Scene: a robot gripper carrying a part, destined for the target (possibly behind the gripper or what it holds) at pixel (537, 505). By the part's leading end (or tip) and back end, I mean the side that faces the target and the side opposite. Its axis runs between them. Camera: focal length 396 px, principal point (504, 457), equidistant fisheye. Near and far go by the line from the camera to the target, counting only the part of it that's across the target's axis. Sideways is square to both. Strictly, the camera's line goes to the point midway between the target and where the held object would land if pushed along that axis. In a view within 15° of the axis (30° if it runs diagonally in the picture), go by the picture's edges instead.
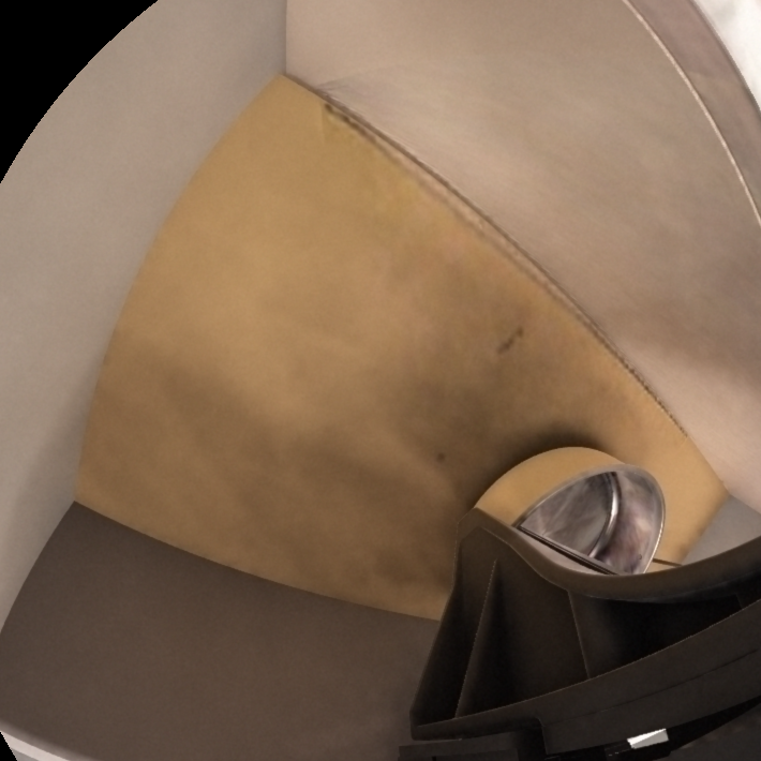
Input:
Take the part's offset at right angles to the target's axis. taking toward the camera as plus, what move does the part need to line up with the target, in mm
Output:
+13.5 mm

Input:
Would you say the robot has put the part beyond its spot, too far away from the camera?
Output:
Yes

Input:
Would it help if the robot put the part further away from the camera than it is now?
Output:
No
